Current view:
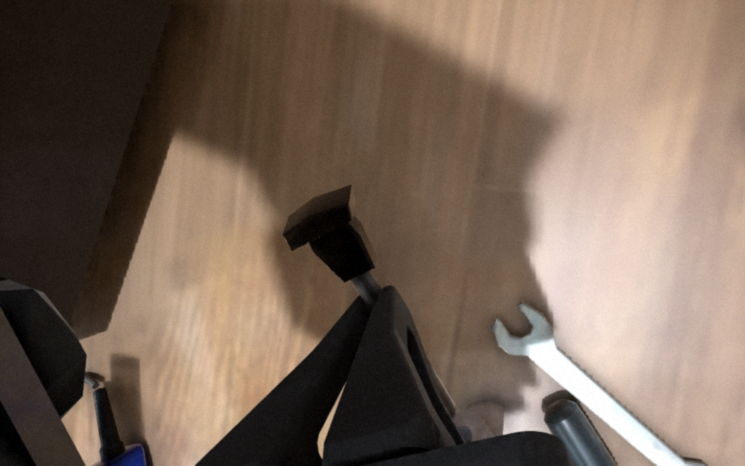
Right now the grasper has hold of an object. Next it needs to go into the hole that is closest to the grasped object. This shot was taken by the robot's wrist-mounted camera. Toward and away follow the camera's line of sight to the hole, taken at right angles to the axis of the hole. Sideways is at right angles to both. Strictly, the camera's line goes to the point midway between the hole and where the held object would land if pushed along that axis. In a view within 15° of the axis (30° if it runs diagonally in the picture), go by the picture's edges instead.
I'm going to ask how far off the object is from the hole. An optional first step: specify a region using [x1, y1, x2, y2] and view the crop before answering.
[420, 366, 520, 466]
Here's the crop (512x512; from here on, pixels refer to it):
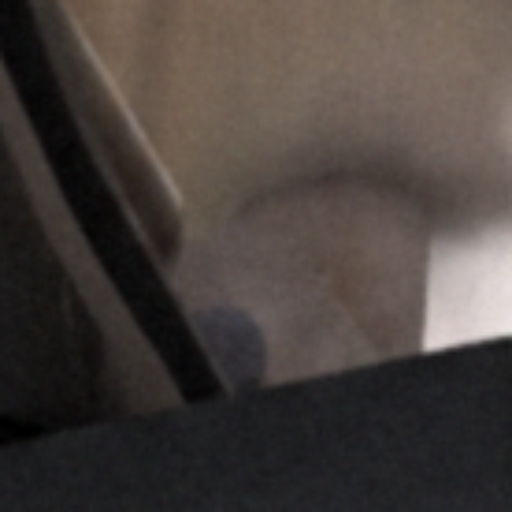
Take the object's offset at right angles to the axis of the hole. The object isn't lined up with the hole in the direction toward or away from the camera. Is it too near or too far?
Too near
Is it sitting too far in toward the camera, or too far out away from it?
Too far in toward the camera
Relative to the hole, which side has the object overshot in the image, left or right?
Right
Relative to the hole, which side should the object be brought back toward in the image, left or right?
Left
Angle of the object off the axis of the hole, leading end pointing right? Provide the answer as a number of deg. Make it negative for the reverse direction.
-1
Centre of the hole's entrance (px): [214, 358]
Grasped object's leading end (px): [166, 259]
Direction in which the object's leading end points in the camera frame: [0.45, 0.74, 0.50]
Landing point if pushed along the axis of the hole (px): [245, 367]
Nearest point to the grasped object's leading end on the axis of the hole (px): [134, 250]
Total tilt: 2 deg
